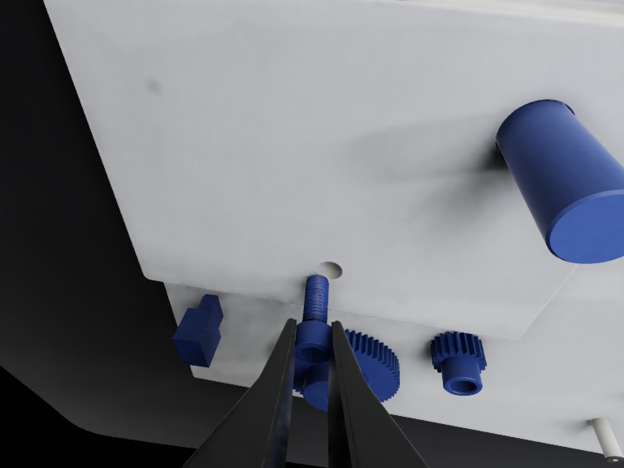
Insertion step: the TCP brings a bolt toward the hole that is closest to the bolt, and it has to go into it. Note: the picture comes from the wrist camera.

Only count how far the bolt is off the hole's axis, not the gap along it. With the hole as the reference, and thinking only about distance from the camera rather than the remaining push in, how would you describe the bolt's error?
Further from the camera than the target
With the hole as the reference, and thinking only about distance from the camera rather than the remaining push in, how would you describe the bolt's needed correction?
Closer to the camera
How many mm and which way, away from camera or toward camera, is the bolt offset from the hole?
6 mm away from the camera.
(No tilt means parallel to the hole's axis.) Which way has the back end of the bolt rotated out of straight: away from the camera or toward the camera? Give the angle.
Away from the camera, 2°
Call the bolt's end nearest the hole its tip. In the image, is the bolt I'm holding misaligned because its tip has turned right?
No
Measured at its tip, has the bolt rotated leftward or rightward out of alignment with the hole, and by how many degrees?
Leftward, 5°
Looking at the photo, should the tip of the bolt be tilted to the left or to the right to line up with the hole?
To the right.
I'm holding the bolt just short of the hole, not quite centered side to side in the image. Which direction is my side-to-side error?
Leftward.
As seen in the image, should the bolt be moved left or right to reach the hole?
Right
